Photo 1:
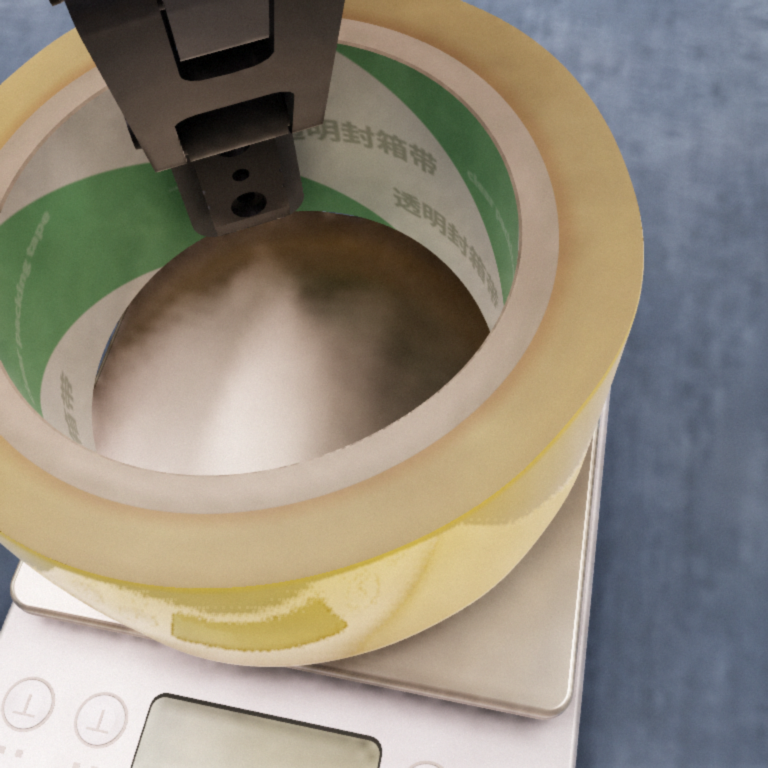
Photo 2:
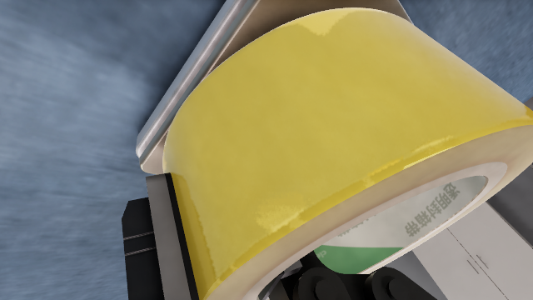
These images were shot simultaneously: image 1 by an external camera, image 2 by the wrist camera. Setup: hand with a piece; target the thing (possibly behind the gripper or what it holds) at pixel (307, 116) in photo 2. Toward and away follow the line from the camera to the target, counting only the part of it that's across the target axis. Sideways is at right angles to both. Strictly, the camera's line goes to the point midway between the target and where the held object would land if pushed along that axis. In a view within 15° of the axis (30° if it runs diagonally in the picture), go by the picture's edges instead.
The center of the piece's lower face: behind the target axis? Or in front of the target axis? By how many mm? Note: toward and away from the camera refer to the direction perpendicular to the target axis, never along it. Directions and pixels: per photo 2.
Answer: 1.1 mm behind
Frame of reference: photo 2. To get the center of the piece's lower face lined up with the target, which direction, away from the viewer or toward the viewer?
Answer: Toward
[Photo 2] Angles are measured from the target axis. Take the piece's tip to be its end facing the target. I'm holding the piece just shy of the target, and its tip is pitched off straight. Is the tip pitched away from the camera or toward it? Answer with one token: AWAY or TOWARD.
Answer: TOWARD
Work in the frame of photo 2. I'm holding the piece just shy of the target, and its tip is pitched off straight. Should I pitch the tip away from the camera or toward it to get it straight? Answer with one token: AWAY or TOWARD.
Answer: AWAY
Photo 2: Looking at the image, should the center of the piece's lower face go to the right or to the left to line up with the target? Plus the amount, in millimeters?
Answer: 7.3 mm right
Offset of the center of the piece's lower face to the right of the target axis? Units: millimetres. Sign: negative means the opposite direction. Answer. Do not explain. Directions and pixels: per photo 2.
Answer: -7.3
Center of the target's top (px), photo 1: (339, 410)
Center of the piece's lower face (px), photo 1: (300, 376)
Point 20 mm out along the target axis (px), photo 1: (332, 357)
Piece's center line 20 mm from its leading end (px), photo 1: (285, 320)
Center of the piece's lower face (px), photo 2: (302, 141)
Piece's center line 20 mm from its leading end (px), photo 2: (326, 181)
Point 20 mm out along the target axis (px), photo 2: (331, 150)
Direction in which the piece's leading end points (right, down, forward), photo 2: [-0.37, -0.74, 0.56]
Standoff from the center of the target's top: 8.6 mm
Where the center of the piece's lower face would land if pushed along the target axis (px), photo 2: (293, 127)
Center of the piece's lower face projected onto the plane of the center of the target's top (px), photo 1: (305, 398)
